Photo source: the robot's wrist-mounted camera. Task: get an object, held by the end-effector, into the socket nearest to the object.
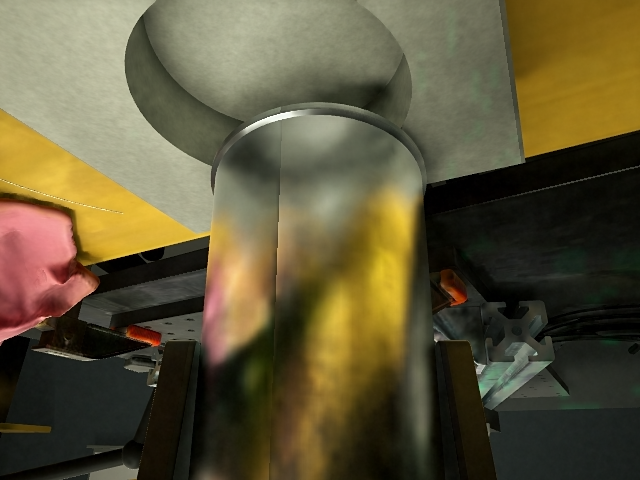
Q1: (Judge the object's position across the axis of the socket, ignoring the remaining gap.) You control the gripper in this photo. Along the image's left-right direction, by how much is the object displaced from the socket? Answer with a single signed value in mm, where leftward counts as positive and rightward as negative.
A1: -14.4 mm
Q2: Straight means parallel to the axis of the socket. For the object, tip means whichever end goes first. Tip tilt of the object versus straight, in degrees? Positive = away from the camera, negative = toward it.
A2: +10°
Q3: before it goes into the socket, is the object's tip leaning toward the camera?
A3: no
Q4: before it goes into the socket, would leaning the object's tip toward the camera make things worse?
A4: no
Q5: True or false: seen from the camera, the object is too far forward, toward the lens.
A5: False
